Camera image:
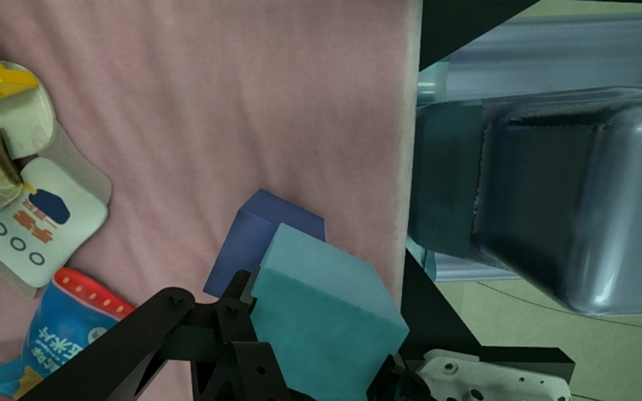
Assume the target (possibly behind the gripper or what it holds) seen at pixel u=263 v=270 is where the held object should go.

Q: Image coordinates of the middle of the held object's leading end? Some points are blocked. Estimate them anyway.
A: (305, 286)
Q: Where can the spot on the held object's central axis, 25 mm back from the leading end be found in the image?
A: (305, 307)
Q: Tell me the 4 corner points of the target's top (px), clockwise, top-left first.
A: (238, 207), (328, 248), (285, 327), (201, 292)
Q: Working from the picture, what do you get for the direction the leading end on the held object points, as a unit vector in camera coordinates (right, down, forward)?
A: [-0.05, -0.18, 0.98]
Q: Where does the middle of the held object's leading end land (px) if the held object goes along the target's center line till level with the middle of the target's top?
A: (305, 281)
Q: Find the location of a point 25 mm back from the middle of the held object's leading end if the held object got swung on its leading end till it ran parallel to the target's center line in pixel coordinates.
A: (303, 309)
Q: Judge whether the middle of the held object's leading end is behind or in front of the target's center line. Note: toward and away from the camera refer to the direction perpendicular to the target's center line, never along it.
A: Behind
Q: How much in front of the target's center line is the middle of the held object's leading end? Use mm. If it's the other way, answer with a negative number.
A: -1.6
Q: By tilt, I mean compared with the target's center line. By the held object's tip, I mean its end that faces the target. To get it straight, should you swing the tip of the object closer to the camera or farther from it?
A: closer
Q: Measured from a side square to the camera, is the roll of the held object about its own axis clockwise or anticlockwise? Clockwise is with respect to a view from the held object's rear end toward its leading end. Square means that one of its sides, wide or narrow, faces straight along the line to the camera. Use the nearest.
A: Clockwise
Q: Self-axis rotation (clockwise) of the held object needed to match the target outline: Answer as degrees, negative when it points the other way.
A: -0.1
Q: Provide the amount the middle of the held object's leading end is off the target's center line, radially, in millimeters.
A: 31.5
